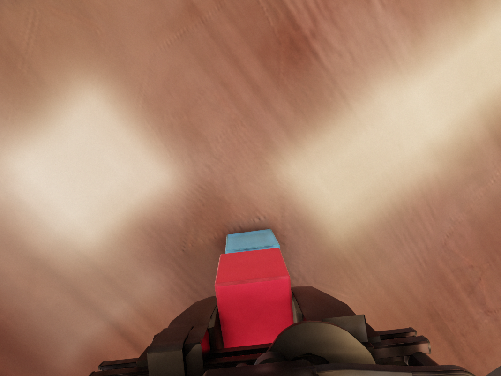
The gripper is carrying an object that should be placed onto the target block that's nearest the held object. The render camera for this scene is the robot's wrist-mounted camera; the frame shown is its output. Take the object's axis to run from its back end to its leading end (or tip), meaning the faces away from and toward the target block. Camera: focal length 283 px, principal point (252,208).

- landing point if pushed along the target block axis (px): (254,293)
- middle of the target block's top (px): (259,298)
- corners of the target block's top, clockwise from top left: (224,251), (280,243), (291,341), (240,349)
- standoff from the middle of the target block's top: 13.4 mm

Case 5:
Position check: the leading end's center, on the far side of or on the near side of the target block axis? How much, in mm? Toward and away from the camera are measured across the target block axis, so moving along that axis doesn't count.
near side, 3.8 mm

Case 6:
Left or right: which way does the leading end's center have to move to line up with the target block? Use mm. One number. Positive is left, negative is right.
-2.1

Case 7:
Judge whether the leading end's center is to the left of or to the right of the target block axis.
left
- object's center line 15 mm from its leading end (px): (258,326)
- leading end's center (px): (256,307)
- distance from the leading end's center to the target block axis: 4.3 mm
